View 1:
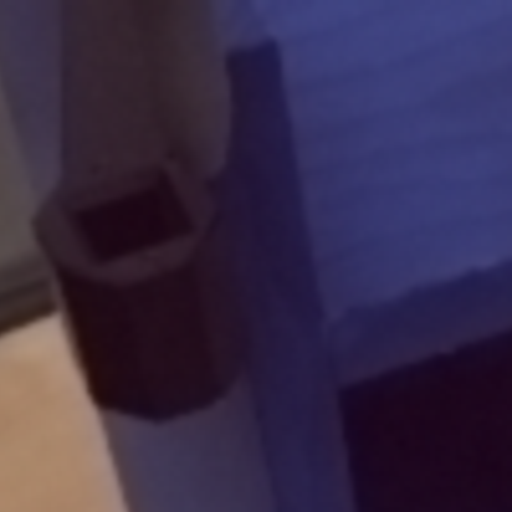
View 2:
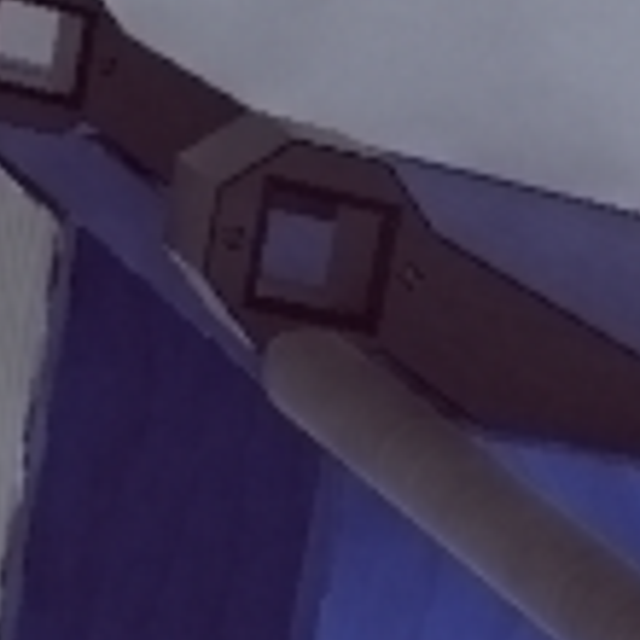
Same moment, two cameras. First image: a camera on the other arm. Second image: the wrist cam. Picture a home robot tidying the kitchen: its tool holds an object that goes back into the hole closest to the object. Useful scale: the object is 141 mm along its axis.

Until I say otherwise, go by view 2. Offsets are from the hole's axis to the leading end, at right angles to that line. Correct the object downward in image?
No

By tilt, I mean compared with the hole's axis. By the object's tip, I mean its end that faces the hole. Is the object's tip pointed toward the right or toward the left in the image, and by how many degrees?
Toward the left, 5°

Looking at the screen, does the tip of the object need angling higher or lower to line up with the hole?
Lower

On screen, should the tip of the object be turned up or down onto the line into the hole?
down

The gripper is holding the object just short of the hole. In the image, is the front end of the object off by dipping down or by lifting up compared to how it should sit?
up

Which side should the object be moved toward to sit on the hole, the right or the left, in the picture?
right

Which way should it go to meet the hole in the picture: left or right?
Right

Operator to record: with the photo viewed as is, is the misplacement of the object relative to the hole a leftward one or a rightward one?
Leftward
